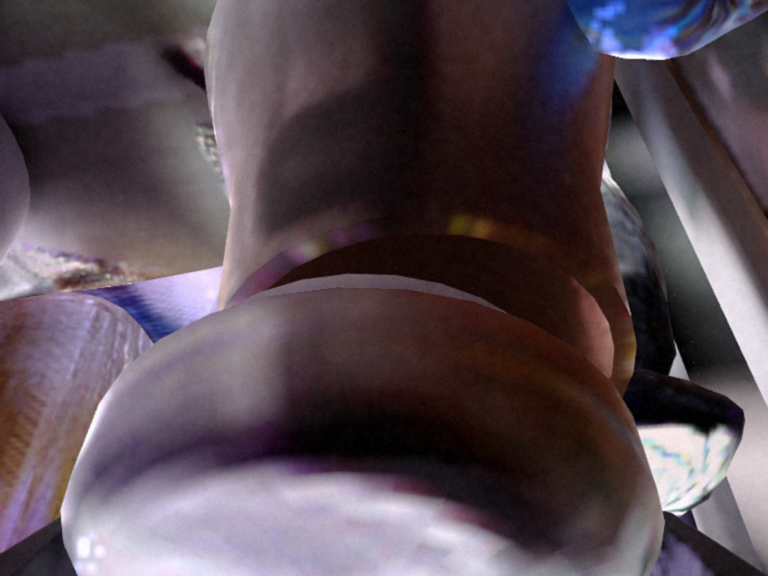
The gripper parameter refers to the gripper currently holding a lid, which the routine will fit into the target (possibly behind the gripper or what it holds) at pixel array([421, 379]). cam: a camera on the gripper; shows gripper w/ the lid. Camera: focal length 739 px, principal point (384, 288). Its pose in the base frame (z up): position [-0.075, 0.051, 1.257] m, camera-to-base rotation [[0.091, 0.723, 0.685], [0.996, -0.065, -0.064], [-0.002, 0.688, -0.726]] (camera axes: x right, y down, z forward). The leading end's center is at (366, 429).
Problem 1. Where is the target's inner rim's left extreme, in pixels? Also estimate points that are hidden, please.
(233, 381)
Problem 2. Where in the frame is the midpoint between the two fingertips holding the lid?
(363, 547)
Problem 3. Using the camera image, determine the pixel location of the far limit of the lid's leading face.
(372, 539)
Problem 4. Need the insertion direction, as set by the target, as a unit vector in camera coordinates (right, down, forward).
[0.00, -0.69, 0.73]
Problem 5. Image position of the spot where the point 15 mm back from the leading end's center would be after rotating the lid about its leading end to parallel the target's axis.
(365, 512)
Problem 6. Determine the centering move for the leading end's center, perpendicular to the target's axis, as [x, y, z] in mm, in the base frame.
[9.9, 9.1, 0.0]
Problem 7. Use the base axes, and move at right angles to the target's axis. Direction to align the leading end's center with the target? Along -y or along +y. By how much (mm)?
+y, 9.1 mm
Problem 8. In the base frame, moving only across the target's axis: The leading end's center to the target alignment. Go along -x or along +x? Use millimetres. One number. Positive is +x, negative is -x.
+9.9
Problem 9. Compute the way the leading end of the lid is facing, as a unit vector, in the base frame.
[0.06, -0.01, -1.00]
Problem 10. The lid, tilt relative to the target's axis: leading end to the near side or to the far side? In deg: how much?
far side, 4 degrees
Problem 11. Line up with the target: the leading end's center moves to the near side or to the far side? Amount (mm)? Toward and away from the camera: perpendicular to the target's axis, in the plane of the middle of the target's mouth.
far side, 9.2 mm
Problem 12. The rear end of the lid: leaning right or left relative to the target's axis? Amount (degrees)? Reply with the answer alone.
0 degrees
